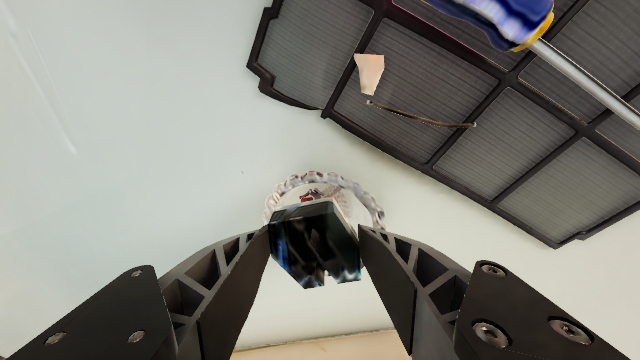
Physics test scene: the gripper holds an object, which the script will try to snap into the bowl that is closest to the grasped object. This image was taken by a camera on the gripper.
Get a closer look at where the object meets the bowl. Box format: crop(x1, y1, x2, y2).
crop(240, 110, 460, 330)
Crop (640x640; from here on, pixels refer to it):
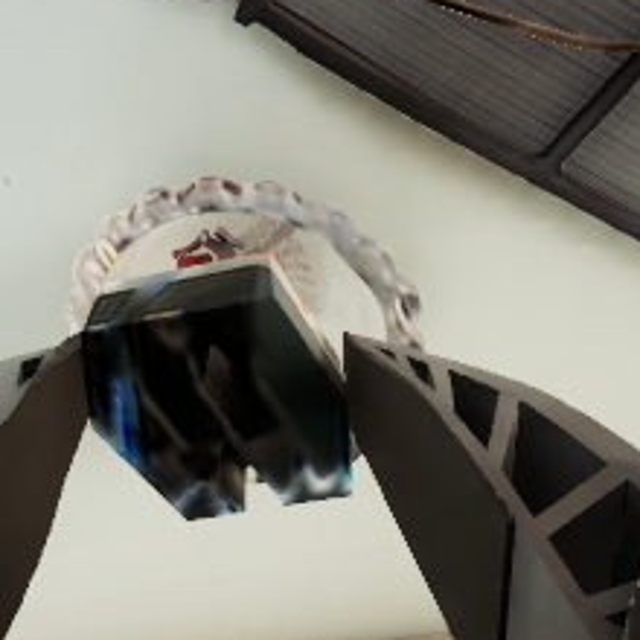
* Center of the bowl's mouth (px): (236, 354)
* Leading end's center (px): (224, 365)
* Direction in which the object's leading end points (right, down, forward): [-0.03, -0.38, 0.92]
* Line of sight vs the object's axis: 37°
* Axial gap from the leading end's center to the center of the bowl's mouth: 19.6 mm
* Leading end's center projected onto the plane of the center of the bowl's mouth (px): (239, 309)
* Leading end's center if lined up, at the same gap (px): (222, 413)
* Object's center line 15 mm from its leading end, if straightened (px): (210, 419)

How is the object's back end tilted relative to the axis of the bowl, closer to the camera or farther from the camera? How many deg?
Closer, 6°

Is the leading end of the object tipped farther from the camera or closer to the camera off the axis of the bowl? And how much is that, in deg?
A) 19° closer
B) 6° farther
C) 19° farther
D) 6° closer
B

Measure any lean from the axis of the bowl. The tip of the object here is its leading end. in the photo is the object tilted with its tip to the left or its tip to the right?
left

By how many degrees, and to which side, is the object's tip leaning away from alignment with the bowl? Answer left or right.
10 degrees, left

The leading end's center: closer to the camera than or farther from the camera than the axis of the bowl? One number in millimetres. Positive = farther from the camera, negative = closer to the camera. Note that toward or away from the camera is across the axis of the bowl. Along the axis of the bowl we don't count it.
-13.3
